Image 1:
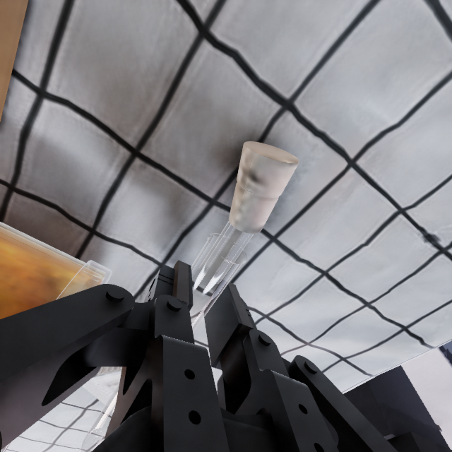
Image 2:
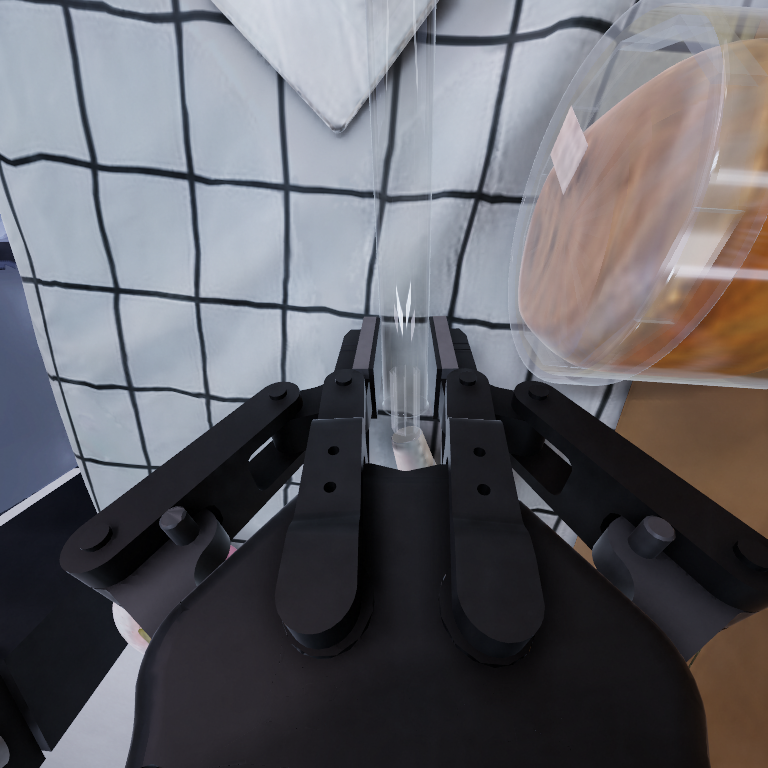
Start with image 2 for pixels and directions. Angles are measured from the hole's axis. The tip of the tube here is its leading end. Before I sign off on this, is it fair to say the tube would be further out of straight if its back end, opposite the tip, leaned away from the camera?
No
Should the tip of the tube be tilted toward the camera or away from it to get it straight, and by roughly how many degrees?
Toward the camera, 8.0°
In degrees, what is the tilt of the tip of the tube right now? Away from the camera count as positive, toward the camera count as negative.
+8.0°
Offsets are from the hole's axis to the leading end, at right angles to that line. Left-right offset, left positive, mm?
-0.7 mm
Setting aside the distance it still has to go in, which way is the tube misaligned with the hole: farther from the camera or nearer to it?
Farther
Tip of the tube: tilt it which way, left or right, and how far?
13.9° to the right
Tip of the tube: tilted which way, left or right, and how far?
13.9° to the left
